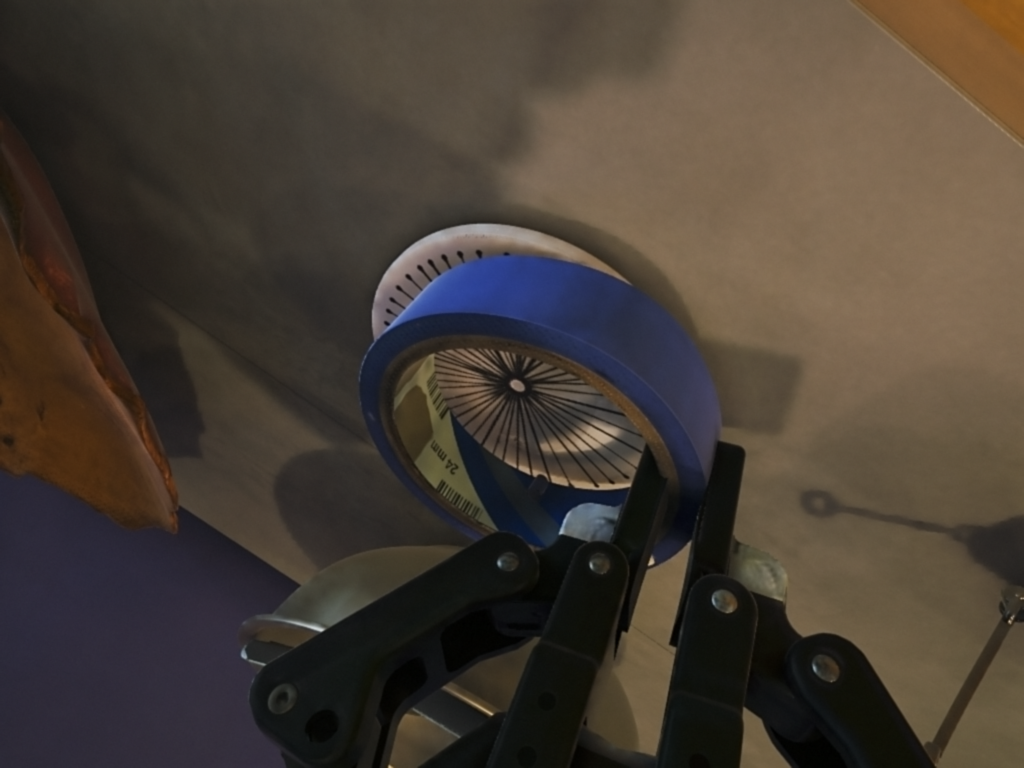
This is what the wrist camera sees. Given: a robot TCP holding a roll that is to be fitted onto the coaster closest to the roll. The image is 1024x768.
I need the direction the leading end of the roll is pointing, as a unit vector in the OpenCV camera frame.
[0.38, -0.63, 0.67]
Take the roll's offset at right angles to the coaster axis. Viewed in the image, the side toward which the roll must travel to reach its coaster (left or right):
Left
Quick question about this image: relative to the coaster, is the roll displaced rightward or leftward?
It's displaced rightward.
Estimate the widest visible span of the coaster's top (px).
341
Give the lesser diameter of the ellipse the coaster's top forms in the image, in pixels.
225
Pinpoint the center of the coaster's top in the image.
(515, 385)
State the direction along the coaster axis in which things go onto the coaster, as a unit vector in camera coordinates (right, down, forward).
[0.40, -0.65, 0.65]
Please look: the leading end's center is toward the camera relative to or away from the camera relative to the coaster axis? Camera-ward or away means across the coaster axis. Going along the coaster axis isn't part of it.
Toward
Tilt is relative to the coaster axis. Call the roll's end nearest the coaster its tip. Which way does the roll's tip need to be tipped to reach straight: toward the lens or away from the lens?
Toward the lens, by 2°.
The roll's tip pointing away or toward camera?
away
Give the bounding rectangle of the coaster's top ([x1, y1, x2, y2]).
[371, 236, 684, 496]
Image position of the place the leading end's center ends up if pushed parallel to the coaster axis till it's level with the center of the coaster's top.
(562, 379)
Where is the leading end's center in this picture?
(550, 401)
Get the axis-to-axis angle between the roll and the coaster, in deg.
2
